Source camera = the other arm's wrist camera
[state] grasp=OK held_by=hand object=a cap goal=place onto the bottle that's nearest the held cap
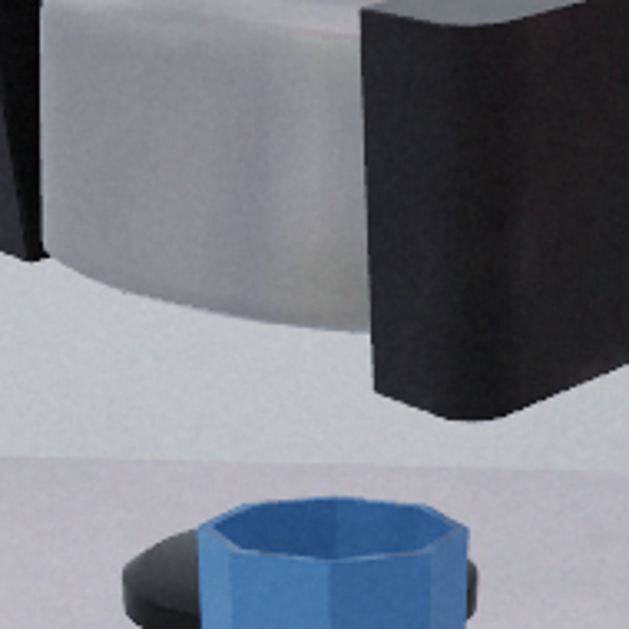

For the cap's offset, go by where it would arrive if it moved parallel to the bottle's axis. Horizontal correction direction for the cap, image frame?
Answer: right
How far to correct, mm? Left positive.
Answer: -0.8 mm
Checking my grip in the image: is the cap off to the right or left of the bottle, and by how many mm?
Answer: Left, 0.8 mm
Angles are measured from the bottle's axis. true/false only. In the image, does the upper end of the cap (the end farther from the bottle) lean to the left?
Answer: false
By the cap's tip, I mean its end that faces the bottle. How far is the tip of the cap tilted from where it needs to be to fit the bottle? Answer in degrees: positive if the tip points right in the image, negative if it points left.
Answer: -5°
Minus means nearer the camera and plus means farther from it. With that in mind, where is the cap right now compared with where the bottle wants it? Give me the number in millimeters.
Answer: -1.6 mm
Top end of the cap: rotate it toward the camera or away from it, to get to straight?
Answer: Away
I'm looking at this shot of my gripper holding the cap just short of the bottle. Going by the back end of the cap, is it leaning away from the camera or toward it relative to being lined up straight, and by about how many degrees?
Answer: Toward the camera, 4°
